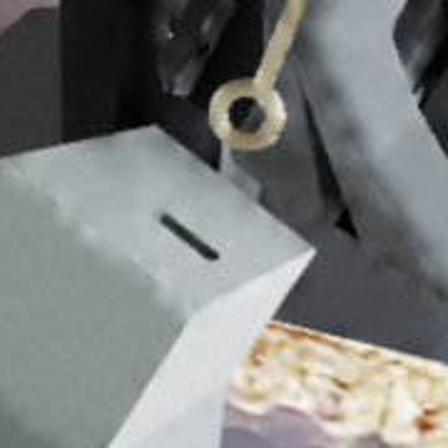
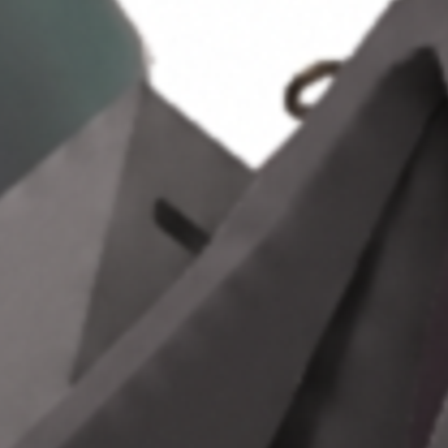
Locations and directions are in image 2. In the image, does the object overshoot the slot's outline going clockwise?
No.

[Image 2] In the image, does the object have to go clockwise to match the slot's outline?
Yes.

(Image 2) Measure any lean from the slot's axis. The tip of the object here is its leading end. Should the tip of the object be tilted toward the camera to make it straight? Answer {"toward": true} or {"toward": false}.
{"toward": false}

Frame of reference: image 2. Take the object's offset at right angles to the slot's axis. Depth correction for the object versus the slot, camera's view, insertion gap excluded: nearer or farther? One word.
nearer

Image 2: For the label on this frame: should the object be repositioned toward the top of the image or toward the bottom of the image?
Bottom
